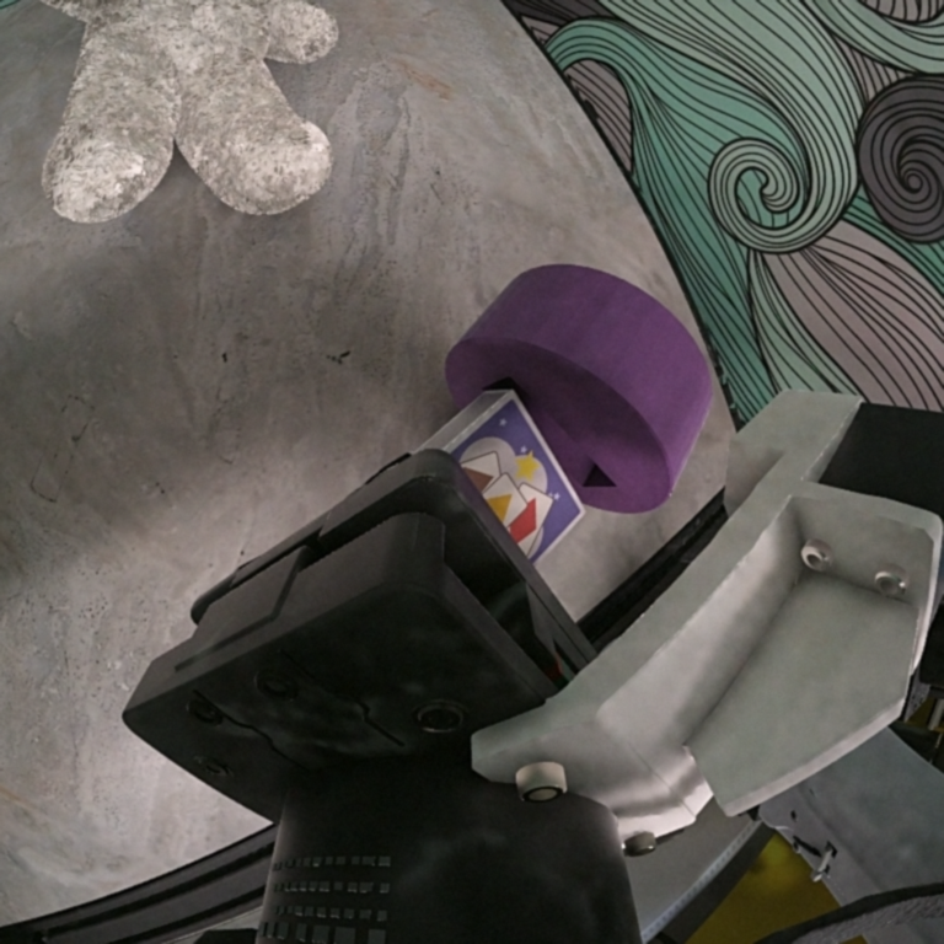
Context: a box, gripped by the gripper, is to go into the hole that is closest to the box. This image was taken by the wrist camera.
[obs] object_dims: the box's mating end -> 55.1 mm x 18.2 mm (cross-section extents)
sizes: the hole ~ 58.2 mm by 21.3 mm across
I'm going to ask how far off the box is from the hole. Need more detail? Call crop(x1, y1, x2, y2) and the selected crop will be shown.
crop(440, 370, 700, 630)
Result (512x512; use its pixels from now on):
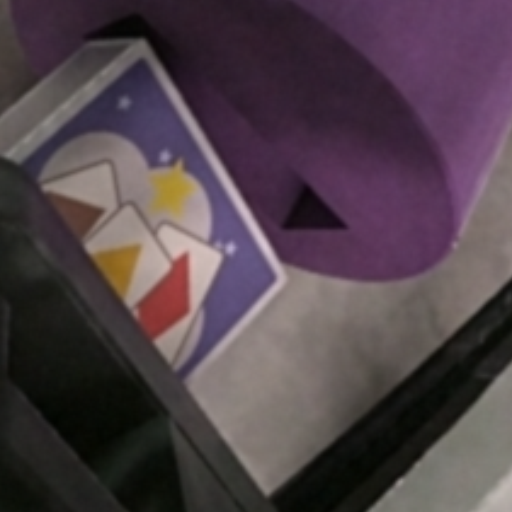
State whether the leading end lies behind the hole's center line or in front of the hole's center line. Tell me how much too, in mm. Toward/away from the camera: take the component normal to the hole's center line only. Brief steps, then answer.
Leading end at (195, 160), hole at (218, 132)
Gap along the axis ≈ 7.3 mm
Pushed straight in, it lands at (215, 130)
Its miss has a component of 0.1 px toward the viewer
Scale that way ≈ 2.33 px/mm
Offset = 0.1 / 2.33 = 0.0 mm
So: 0.0 mm
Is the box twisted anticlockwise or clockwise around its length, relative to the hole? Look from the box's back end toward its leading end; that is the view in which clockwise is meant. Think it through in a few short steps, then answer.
Across its leading end, its midline runs from (117, 36) to (261, 269)
Matched to the hole, that would run from (106, 38) to (274, 272)
So it's rolled about 9° clockwise
So: clockwise
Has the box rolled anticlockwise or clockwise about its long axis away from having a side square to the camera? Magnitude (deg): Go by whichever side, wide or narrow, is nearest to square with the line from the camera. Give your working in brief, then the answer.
Across its leading end, its midline runs from (117, 36) to (261, 269)
Square to the camera, that would run from (90, 53) to (299, 269)
So it's rolled about 28° clockwise
So: clockwise, 28°
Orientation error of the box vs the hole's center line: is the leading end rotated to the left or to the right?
right
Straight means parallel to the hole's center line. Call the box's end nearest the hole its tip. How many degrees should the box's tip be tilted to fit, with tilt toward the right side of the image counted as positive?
-11°
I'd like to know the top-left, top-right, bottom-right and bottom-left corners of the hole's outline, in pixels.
(80, 36), (137, 11), (350, 229), (281, 229)
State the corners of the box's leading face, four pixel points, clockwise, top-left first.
(91, 38), (146, 35), (292, 278), (233, 261)
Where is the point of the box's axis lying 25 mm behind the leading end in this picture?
(99, 252)
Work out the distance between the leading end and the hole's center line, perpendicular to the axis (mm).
0.6 mm
